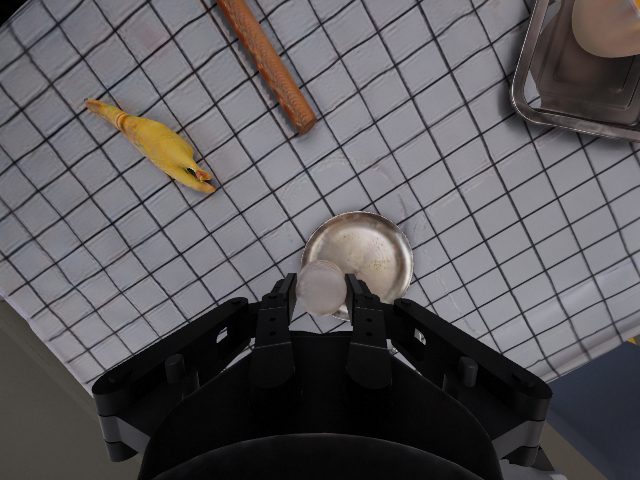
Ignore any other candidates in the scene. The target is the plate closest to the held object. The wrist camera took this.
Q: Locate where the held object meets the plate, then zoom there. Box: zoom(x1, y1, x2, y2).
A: zoom(150, 60, 490, 400)
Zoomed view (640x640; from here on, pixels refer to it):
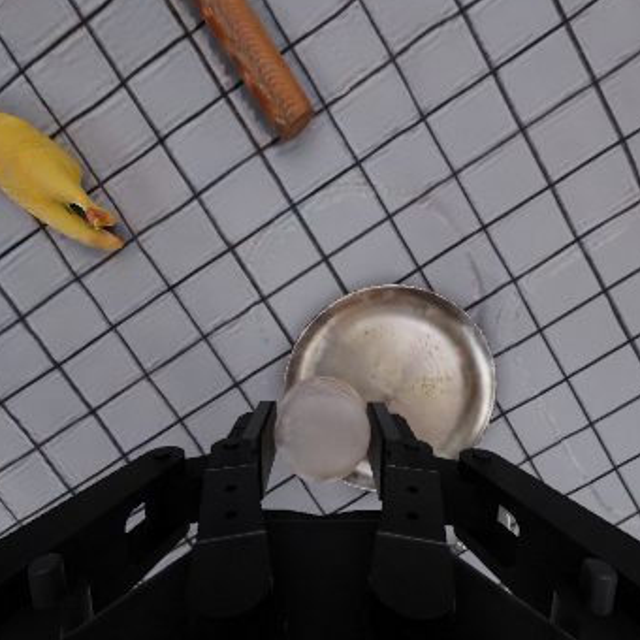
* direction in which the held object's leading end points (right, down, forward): [0.01, -0.19, 0.98]
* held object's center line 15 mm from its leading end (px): (321, 434)
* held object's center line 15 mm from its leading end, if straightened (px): (322, 432)
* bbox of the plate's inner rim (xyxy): [288, 288, 494, 488]

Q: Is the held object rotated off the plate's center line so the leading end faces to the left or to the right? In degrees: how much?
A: 1° right
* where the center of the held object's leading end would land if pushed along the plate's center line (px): (322, 374)

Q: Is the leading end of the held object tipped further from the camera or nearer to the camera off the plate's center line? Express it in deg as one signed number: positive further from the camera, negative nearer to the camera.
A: -2

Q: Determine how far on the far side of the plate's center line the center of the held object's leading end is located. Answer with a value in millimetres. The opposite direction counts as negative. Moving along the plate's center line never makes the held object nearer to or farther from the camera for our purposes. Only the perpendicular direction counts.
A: -25.8
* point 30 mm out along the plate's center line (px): (401, 408)
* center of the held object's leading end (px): (322, 418)

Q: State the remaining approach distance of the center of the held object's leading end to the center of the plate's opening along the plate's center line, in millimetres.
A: Unclear from this far: probably 56 to 81 mm. A closer look would help.
